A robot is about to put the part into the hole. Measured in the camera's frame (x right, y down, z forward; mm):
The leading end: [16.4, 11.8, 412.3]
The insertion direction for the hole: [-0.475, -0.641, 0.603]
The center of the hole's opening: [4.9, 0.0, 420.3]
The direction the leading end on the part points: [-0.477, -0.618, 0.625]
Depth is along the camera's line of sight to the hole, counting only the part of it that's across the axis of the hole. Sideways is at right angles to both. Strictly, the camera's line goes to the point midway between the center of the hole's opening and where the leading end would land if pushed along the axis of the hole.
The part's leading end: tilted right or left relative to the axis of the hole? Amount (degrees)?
Left, 1 deg
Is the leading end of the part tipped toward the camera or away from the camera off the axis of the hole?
Away
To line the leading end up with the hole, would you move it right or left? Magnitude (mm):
Left, 2.1 mm
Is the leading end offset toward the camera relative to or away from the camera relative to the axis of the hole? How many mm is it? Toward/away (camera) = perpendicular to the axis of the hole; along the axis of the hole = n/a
Away, 3.5 mm
